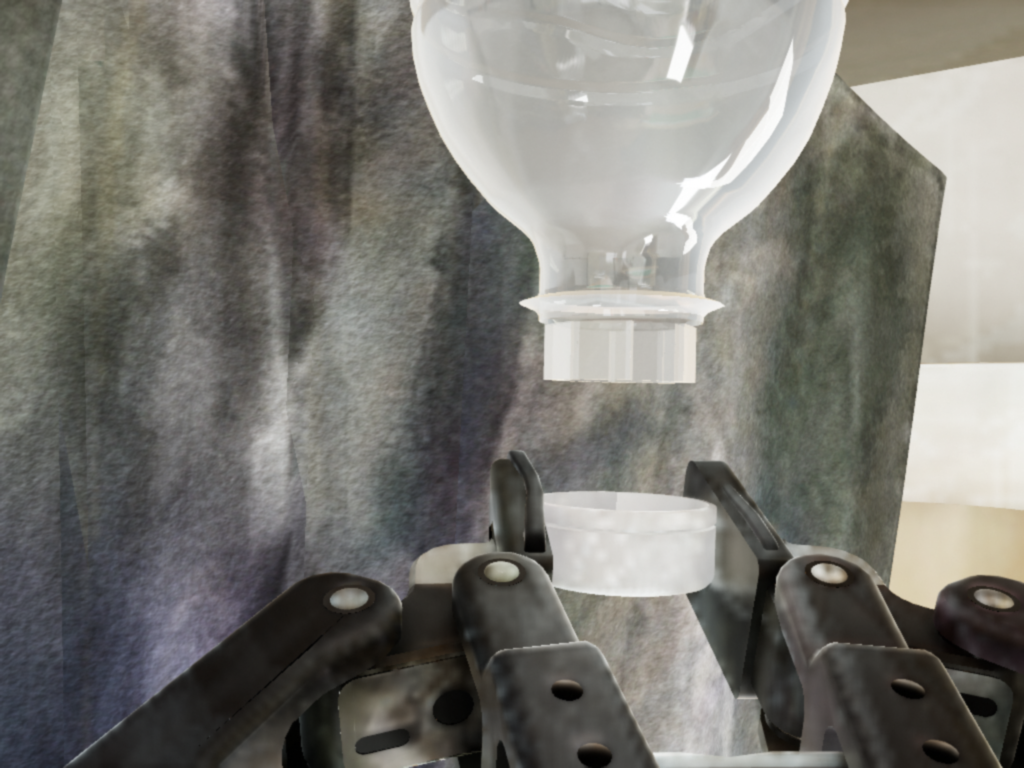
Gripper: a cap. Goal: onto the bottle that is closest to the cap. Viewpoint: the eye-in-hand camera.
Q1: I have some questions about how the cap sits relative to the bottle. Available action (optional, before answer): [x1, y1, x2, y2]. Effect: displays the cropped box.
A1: [520, 320, 790, 590]
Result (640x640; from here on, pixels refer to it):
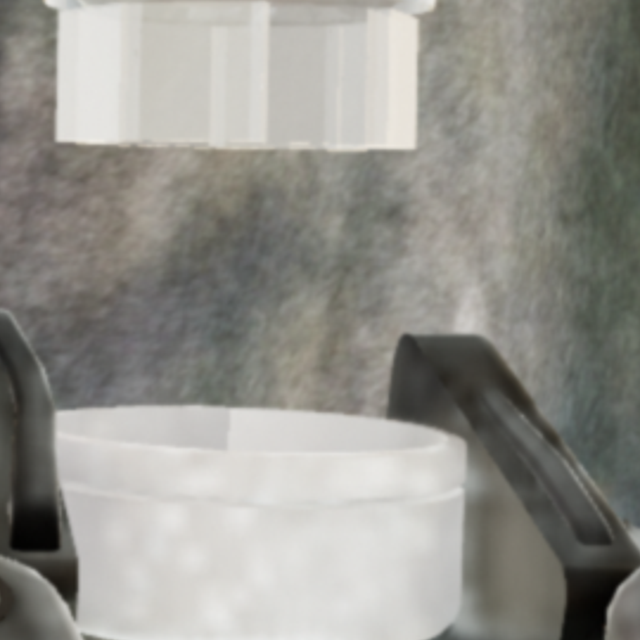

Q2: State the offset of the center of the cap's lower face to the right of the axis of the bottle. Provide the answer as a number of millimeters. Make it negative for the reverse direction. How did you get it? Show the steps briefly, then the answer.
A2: Leading end at (241, 428), bottle at (237, 145)
Gap along the axis ≈ 18.4 mm
Pushed straight on, it lands at (247, 145)
Its miss has a component of 10.0 px to the right
Scale that way ≈ 15.45 px/mm
Offset = 10.0 / 15.45 = 0.6 mm
Answer: 0.6

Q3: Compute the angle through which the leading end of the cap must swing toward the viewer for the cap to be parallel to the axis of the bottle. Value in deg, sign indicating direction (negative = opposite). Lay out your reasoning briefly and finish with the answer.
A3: If it were straight, the cap would be seen about 95° from end-on
It's seen about 96° from end-on
Its rear end leans 96 - 95 = 1° away from the viewer, so its leading end points toward the viewer
Answer: -1

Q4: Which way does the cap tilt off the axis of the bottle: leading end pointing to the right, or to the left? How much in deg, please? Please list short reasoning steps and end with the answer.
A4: Leading end at (241, 428)
10 mm back along its center line: (237, 582)
If it were straight, that would be at (238, 582)
The difference has a component of 1.3 px to the left
At about 15.5 px/mm, that's 1.3 / 15.5 = 0.1 mm
Its rear end leans asin(0.1 / 10) = 1° that way, so its leading end points to the right
Answer: Right, 1 degree

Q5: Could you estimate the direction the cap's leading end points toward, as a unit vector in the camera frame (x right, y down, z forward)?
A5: [0.03, -1.00, 0.01]
